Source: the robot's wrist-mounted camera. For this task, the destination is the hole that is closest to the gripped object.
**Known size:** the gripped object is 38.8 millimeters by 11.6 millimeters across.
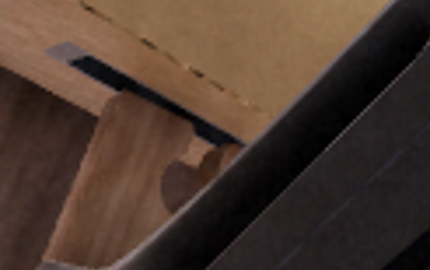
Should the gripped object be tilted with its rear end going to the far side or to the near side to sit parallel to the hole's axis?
Far side

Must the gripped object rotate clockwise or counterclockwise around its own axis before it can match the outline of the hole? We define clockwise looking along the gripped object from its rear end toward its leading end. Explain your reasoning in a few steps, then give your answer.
Across its leading end, its midline runs from (115, 91) to (282, 176)
Matched to the hole, that would run from (120, 89) to (276, 177)
So it's rolled about 8° counterclockwise
Answer: Clockwise
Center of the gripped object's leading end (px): (202, 136)
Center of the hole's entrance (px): (163, 107)
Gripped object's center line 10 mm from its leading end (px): (184, 182)
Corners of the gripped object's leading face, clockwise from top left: (107, 96), (124, 86), (296, 174), (269, 178)
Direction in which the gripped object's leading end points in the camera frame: [0.36, -0.93, 0.07]
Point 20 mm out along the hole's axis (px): (125, 201)
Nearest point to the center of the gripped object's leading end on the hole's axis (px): (159, 117)
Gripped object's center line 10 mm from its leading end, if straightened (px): (183, 182)
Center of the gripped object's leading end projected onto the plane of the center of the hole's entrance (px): (206, 126)
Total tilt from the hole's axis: 2 deg
